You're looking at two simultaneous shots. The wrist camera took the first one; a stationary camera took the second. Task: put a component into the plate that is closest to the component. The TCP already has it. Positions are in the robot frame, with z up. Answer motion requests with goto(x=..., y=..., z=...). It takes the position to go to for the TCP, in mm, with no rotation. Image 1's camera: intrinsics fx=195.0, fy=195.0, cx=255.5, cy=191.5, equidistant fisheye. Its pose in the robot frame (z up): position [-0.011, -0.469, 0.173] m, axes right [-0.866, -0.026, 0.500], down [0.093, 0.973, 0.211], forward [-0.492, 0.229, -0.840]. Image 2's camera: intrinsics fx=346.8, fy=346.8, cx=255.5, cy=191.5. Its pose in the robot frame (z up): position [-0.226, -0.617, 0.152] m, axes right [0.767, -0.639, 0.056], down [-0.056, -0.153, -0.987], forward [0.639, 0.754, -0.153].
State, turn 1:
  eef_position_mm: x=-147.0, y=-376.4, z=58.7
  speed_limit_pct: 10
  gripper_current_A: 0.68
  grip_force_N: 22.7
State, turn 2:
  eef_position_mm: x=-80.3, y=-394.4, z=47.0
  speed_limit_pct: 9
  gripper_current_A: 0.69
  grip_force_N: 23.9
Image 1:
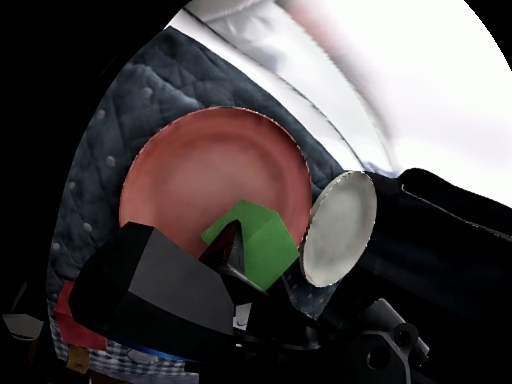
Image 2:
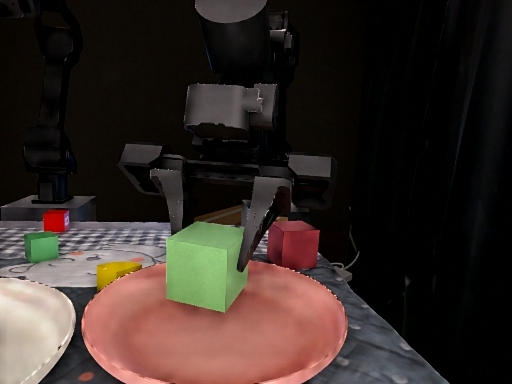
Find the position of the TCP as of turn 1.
x=-147.0, y=-376.4, z=58.7
